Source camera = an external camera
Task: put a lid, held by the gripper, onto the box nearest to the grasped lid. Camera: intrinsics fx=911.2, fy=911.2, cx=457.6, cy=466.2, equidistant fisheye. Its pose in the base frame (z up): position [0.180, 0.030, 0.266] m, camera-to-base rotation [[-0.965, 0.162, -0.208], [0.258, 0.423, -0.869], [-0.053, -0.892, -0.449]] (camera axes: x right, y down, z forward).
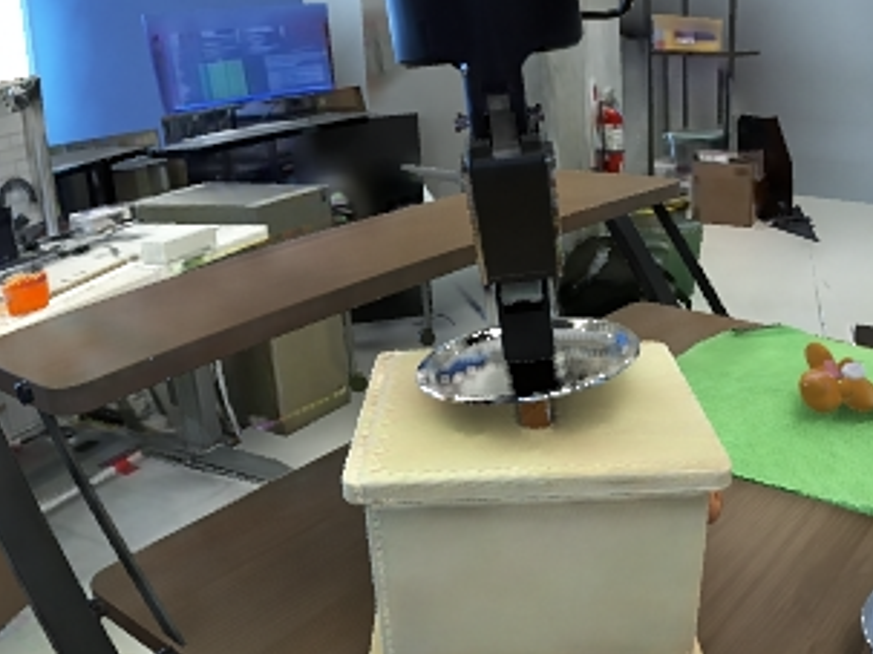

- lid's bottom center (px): (528, 362)
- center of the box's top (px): (529, 399)
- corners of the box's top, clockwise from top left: (377, 351), (664, 340), (737, 468), (338, 484)
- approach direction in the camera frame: [0.05, 0.89, 0.45]
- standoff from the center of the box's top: 17.4 mm
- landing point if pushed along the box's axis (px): (529, 398)
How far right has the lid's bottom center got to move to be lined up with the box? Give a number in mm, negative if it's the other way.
0.2
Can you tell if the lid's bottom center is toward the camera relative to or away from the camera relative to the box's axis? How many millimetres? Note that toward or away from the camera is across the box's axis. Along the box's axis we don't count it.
Can't tell exactly from this view: probably between 6.0 mm toward and 8.0 mm away. I'd look again from closer, or from another side.
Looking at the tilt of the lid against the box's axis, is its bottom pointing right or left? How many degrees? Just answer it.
right, 7°
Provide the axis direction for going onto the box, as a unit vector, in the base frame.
[0.00, 0.00, -1.00]
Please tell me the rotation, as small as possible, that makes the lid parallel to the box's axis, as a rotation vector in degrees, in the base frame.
[-2, -7, 0]
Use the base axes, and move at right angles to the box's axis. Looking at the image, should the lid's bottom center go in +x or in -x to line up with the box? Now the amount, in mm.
+x, 0.1 mm
